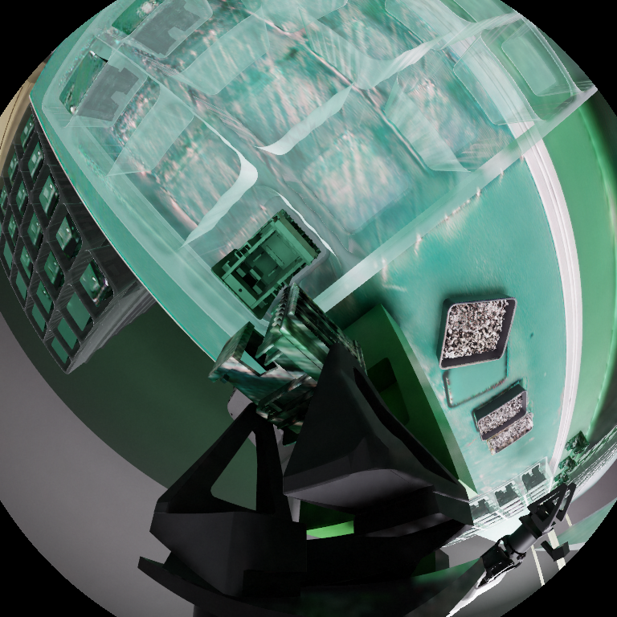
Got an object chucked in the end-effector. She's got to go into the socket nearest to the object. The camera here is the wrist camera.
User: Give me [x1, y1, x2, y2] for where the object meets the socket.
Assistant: [170, 250, 450, 530]
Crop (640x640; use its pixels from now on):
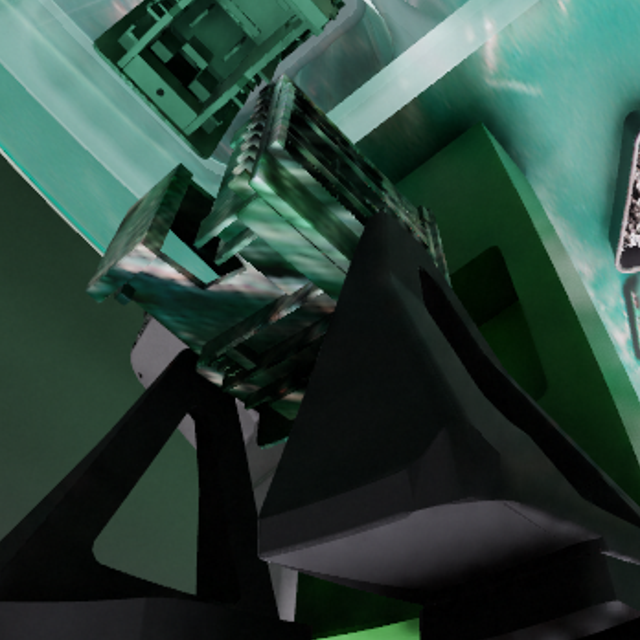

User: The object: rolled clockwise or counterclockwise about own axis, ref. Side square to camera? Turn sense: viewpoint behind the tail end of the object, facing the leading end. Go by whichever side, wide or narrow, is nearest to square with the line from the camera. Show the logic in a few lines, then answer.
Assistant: Across its leading end, its midline runs from (268, 377) to (448, 272)
Square to the camera, that would run from (276, 418) to (424, 241)
So it's rolled about 33° clockwise
Final answer: clockwise

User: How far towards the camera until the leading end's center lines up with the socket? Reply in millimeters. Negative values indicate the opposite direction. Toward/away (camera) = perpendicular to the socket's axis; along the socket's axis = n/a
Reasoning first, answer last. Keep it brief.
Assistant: Leading end at (351, 331), socket at (424, 365)
Gap along the axis ≈ 25.0 mm
Pushed straight in, it lands at (411, 379)
Its miss has a component of 1.0 px farther from the camera
Scale that way ≈ 2.28 px/mm
Offset = 1.0 / 2.28 = 0.4 mm
Final answer: 0.4

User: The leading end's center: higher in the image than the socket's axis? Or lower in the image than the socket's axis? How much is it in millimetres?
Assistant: 5.1 mm lower

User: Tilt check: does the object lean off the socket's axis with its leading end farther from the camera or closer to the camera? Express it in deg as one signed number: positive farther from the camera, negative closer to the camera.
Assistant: 2

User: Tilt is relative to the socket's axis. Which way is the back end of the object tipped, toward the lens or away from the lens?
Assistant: Toward the lens
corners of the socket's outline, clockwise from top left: (339, 343), (497, 242), (550, 392), (334, 495)
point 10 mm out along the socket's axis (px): (401, 347)
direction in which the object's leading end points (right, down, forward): [0.67, 0.68, 0.31]
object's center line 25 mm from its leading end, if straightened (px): (281, 272)
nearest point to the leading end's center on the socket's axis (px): (365, 316)
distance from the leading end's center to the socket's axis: 5.1 mm
